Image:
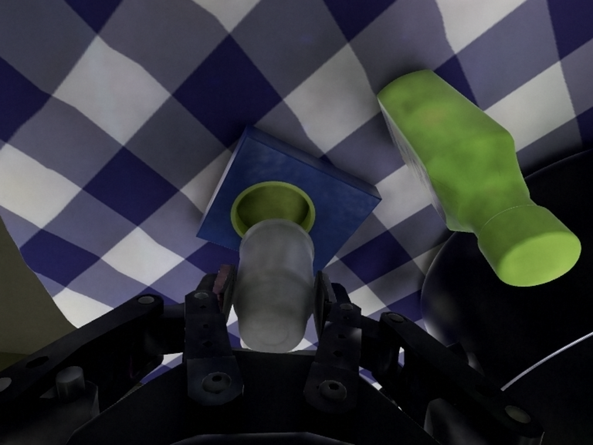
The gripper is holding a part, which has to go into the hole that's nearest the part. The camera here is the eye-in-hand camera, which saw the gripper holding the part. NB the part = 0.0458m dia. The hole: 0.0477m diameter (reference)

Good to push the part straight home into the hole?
Not yet. Swing the part's back end 3 degrees to the right and 15 degrees away from the viewer, pivoting on its leading end. Shift the part 1.5 mm to the left and 13.7 mm toward the viewer. Then slide it straight in.
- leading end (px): (277, 252)
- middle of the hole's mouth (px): (273, 217)
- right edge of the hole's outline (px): (310, 216)
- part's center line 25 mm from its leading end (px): (275, 274)
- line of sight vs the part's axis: 29 degrees
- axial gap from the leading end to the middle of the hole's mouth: 17.6 mm
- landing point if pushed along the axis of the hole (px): (276, 233)
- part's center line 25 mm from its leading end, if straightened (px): (278, 283)
